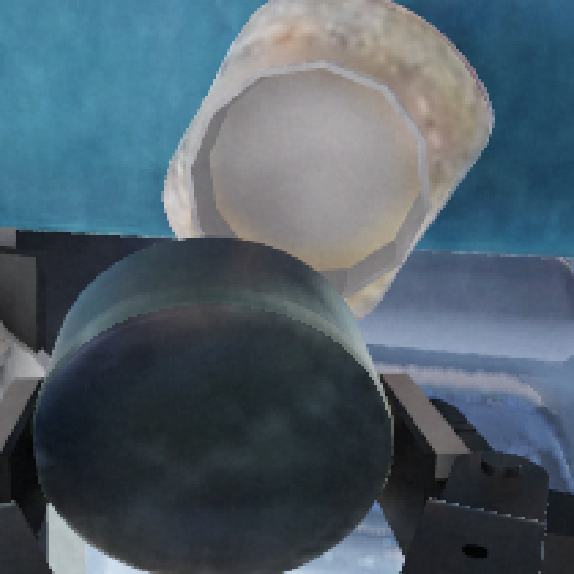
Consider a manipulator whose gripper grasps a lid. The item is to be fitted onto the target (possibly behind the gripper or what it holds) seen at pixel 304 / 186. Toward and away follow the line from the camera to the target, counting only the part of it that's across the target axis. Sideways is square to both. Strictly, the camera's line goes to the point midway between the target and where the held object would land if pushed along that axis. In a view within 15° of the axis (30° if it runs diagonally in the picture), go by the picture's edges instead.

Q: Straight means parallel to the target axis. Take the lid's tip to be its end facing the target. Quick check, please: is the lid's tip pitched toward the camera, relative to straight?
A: Yes
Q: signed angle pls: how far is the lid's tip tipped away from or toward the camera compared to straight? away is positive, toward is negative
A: -4.6°
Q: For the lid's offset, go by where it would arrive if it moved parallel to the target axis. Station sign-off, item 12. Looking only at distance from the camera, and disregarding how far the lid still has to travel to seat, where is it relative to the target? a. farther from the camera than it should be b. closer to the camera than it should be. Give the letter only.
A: a
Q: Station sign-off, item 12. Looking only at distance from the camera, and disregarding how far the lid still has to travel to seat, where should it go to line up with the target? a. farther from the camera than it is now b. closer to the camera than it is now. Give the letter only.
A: b
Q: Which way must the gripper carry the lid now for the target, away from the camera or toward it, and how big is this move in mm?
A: Toward the camera, 34.5 mm.
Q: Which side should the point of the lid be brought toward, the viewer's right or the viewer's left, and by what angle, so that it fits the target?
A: The viewer's right, 16.8°
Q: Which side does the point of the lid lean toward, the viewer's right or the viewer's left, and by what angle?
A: The viewer's left, 16.8°
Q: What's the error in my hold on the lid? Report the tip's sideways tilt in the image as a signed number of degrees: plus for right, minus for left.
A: -16.8°
